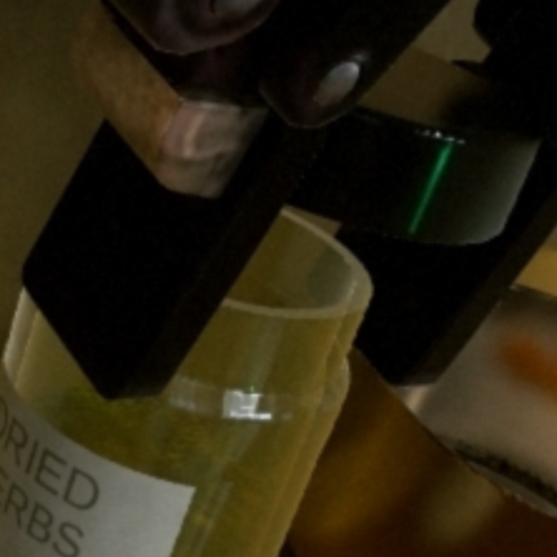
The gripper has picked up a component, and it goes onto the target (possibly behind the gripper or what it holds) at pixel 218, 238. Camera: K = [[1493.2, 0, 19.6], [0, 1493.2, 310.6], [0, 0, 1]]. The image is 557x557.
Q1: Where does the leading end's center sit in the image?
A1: (317, 157)
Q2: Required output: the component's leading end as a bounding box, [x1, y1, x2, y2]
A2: [136, 83, 502, 245]
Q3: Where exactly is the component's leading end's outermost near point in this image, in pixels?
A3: (302, 211)
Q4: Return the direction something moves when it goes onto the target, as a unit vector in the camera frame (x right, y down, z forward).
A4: [-0.26, 0.86, 0.43]
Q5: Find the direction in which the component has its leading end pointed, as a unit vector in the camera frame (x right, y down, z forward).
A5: [-0.28, 0.87, 0.41]
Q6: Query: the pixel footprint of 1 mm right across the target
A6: 8.4
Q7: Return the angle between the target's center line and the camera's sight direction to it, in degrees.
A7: 69
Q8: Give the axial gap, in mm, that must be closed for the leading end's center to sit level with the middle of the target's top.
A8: 13.5 mm
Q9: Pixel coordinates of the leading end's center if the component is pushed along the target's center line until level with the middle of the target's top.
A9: (279, 260)
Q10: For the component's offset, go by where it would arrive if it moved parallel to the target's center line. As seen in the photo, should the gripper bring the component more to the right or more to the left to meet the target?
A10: It should bring it more to the left.
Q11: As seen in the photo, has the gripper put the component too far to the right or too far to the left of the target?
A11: It has put it too far to the right.
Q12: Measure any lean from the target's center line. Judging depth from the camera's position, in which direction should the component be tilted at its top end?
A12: Toward the camera's position
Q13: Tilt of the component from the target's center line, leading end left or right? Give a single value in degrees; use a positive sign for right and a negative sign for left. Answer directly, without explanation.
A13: -1
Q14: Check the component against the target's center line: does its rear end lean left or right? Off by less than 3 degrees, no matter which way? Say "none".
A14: none
